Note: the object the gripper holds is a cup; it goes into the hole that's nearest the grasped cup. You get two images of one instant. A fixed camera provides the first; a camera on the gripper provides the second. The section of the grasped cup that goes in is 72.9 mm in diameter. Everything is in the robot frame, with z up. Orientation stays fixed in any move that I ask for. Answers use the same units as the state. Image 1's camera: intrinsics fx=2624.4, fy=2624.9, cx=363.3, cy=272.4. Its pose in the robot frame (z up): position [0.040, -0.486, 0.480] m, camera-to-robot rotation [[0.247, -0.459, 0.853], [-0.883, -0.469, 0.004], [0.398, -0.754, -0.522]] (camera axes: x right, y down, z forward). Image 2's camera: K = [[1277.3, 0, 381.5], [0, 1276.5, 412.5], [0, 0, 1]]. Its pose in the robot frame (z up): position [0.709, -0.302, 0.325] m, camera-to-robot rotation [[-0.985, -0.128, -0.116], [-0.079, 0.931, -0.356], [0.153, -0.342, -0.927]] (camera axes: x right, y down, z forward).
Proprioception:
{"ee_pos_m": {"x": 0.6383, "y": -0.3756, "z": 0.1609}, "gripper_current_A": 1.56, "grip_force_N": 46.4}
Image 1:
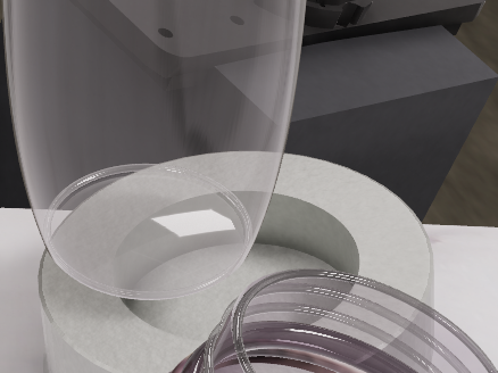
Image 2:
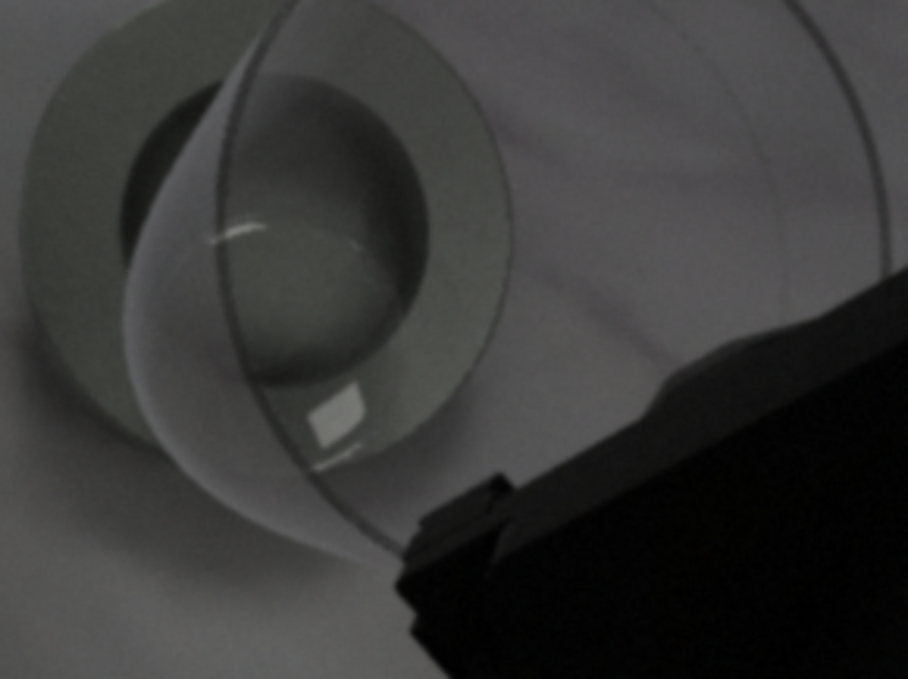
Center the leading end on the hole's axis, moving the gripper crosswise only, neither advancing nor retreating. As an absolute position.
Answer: {"x": 0.6398, "y": -0.4000, "z": 0.1715}
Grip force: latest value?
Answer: 46.4 N
